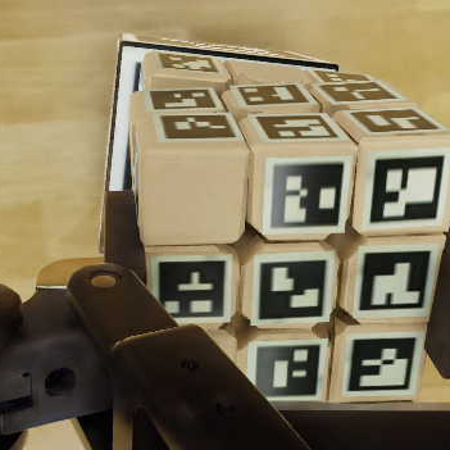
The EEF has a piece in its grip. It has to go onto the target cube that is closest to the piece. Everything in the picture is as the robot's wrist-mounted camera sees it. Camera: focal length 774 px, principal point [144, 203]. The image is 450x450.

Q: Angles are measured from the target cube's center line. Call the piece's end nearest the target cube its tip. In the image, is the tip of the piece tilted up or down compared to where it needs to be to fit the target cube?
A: up
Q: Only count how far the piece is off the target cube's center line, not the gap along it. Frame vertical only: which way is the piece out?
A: Toward the bottom
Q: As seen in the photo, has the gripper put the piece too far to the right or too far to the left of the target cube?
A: It has put it too far to the right.
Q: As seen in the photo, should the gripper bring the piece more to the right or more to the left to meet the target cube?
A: It should bring it more to the left.
